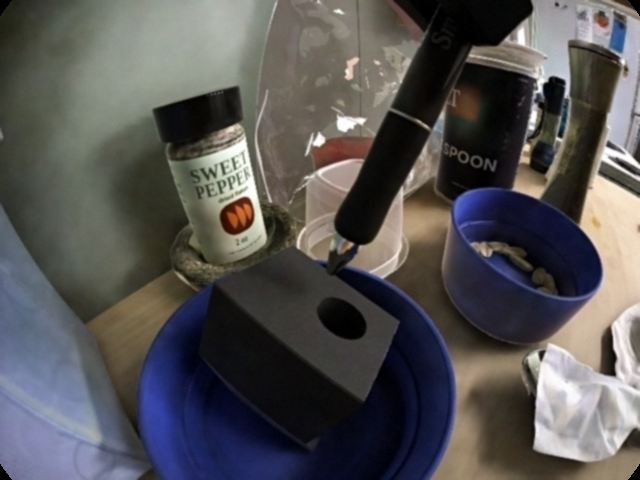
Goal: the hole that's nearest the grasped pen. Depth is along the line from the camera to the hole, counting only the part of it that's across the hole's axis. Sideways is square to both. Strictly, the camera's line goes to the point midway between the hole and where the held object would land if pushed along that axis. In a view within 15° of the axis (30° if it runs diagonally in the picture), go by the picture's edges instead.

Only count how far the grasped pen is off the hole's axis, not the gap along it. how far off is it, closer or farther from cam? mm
farther, 0.9 mm

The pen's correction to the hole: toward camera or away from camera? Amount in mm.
Toward camera, 0.9 mm.

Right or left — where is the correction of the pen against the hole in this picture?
Right

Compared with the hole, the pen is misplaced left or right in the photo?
Left

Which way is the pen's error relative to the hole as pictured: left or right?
Left
